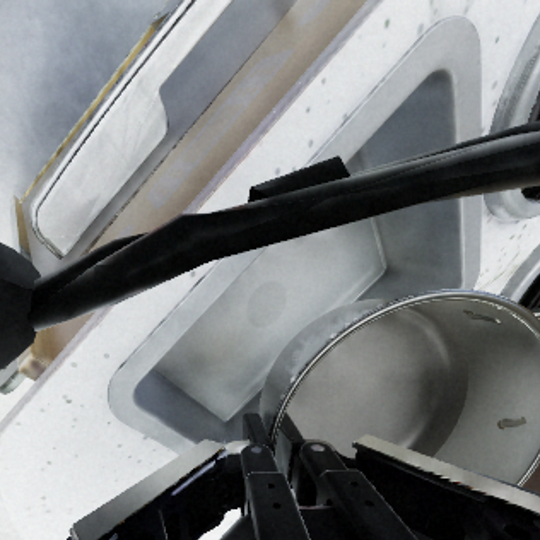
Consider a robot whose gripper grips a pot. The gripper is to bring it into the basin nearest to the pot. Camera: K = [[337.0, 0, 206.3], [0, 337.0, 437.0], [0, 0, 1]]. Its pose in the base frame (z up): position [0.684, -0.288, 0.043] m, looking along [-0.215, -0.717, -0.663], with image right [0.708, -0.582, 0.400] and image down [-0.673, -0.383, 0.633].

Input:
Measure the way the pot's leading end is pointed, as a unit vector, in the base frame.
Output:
[0.07, -0.44, -0.89]
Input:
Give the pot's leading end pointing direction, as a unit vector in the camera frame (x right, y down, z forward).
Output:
[-0.05, -0.44, 0.89]
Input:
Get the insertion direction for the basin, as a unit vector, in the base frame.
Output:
[0.00, 0.00, -1.00]
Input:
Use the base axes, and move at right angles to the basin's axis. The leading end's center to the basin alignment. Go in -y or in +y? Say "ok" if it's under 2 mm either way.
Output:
+y
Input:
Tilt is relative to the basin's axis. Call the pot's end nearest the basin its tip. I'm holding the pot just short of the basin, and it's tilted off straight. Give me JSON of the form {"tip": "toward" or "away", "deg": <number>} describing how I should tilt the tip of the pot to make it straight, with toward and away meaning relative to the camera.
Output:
{"tip": "toward", "deg": 27}
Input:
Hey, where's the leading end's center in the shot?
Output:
(351, 402)
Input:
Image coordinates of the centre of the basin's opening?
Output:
(318, 339)
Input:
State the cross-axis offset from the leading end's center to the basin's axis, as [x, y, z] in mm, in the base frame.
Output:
[17.5, 5.2, 0.0]
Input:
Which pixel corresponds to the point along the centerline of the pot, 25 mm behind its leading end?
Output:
(371, 418)
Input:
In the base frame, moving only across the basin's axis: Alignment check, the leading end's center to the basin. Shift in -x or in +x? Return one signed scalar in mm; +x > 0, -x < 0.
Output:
+17.5
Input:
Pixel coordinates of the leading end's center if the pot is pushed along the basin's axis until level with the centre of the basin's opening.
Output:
(301, 361)
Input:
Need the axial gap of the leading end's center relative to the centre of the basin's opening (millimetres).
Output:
51.4 mm
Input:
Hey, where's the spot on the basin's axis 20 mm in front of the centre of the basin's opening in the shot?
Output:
(337, 352)
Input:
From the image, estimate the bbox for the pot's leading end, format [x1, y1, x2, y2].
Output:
[267, 311, 437, 474]
